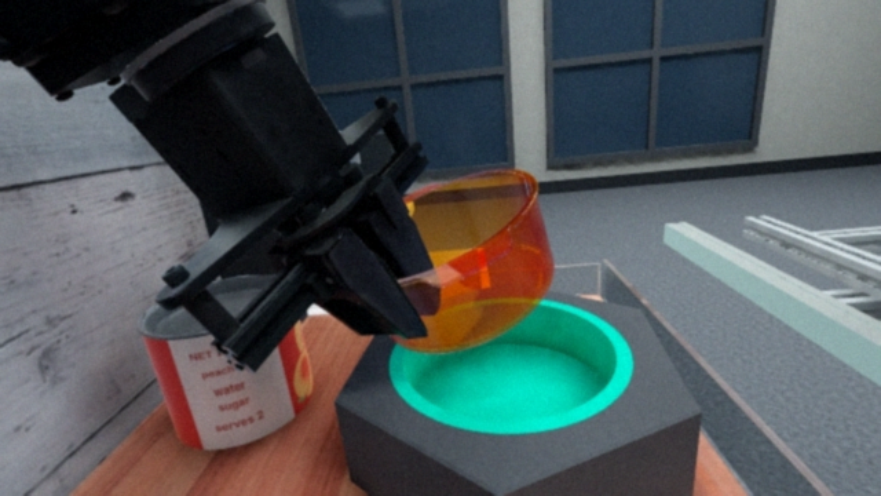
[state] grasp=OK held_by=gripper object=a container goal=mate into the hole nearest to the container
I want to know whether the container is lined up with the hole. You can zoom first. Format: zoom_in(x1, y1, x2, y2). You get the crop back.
zoom_in(310, 40, 750, 480)
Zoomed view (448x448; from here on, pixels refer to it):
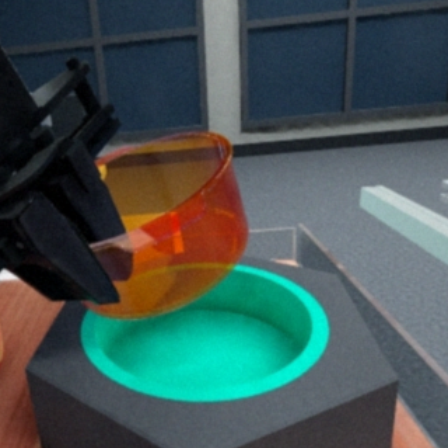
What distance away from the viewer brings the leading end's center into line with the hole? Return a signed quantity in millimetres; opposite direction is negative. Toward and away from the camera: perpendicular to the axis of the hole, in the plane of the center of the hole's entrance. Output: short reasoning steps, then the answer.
Leading end at (162, 258), hole at (199, 314)
Gap along the axis ≈ 13.8 mm
Pushed straight in, it lands at (165, 286)
Its miss has a component of 29.2 px away from the viewer
Scale that way ≈ 1.21 px/mm
Offset = 29.2 / 1.21 = 24.1 mm
Answer: -24.1
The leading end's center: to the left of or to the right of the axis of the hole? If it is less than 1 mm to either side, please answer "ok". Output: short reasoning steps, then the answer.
Leading end at (162, 258), hole at (199, 314)
Gap along the axis ≈ 13.8 mm
Pushed straight in, it lands at (165, 286)
Its miss has a component of 31.9 px to the left
Scale that way ≈ 2.38 px/mm
Offset = 31.9 / 2.38 = 13.4 mm
Answer: Left
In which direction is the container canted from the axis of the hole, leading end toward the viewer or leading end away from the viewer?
Away
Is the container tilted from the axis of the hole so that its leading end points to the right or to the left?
Right
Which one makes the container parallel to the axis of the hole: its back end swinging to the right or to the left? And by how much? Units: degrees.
Right, 17°
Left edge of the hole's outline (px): (95, 319)
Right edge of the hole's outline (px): (308, 309)
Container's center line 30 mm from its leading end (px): (135, 202)
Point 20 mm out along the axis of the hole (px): (196, 268)
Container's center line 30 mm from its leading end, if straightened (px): (157, 193)
